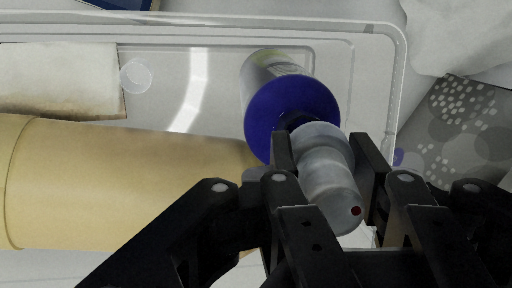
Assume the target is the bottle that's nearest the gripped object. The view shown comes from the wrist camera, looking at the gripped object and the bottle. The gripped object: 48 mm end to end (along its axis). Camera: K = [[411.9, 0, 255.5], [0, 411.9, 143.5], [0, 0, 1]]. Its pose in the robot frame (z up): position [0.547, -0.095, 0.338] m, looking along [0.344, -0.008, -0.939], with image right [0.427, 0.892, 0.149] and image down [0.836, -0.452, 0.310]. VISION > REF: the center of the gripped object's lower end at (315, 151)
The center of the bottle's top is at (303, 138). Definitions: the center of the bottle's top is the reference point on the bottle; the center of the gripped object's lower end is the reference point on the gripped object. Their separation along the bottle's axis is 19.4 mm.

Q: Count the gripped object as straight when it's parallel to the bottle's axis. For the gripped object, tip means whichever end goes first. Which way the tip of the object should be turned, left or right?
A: It should be turned to the left.
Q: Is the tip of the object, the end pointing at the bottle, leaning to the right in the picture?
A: Yes
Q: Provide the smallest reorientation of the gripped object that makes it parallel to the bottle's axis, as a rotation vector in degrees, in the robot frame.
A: [-8, -1, 0]
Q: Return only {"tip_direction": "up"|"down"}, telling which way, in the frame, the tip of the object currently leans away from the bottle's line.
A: {"tip_direction": "up"}
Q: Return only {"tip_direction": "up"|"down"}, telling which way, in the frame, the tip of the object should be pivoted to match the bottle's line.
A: {"tip_direction": "down"}
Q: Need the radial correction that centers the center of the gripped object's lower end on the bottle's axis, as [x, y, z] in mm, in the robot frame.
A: [-0.2, -0.3, 0.0]
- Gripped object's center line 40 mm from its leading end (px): (336, 200)
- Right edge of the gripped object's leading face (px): (348, 151)
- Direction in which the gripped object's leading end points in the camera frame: [-0.04, -0.39, 0.92]
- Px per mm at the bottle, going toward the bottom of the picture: 2.0
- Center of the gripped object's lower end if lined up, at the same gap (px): (315, 151)
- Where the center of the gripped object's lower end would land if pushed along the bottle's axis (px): (304, 138)
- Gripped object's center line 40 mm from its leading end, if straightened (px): (350, 191)
